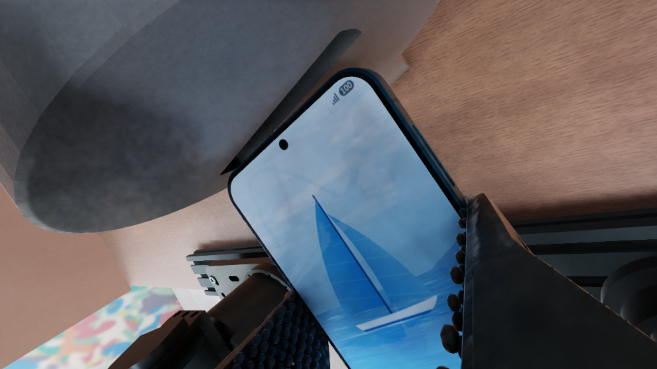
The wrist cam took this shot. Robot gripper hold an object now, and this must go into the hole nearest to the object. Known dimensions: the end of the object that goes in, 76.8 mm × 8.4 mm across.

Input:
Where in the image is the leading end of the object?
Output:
(282, 126)
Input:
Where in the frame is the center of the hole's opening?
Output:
(277, 117)
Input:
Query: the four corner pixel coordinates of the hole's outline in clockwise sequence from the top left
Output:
(342, 28), (365, 29), (241, 166), (218, 176)
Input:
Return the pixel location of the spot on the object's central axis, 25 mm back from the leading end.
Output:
(322, 186)
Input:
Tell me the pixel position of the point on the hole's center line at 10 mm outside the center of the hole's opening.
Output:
(293, 140)
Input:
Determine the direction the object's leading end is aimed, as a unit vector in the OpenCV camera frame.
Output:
[-0.56, -0.83, -0.03]
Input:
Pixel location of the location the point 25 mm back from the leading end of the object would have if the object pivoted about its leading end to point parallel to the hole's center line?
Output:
(323, 185)
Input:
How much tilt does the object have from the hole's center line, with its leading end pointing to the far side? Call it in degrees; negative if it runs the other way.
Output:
-0.4
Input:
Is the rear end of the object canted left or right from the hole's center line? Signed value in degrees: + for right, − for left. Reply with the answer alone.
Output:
-1.3
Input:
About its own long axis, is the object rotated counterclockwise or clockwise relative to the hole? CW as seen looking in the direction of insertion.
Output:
Clockwise
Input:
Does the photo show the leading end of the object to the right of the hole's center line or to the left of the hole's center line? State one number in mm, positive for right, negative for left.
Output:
-0.5
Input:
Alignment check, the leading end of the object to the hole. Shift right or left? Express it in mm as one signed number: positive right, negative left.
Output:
0.5
